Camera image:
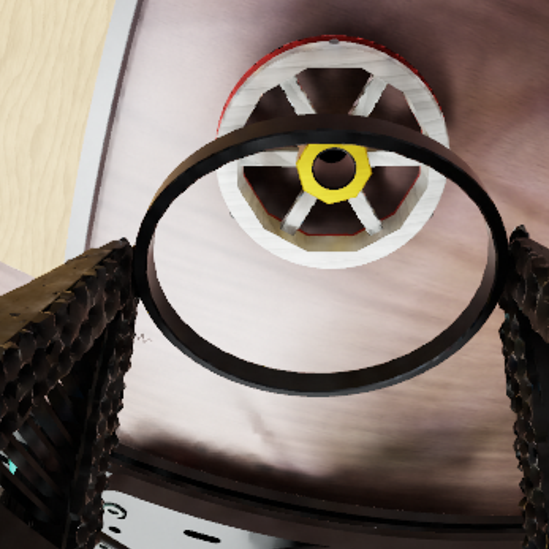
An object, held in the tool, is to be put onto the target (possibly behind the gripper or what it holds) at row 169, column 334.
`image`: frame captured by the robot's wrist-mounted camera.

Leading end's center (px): [321, 275]
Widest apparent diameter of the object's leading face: 358 px
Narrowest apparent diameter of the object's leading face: 263 px
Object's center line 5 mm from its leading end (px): [321, 293]
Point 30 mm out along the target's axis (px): [339, 211]
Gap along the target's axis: 40 mm
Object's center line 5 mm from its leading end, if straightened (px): [321, 288]
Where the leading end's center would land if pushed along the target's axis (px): [320, 204]

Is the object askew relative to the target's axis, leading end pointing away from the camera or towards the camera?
Towards

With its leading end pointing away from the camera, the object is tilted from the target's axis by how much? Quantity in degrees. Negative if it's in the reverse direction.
-15

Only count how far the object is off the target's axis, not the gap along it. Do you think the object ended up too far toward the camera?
No

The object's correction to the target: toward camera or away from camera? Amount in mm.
Toward camera, 10 mm.
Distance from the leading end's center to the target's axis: 11 mm
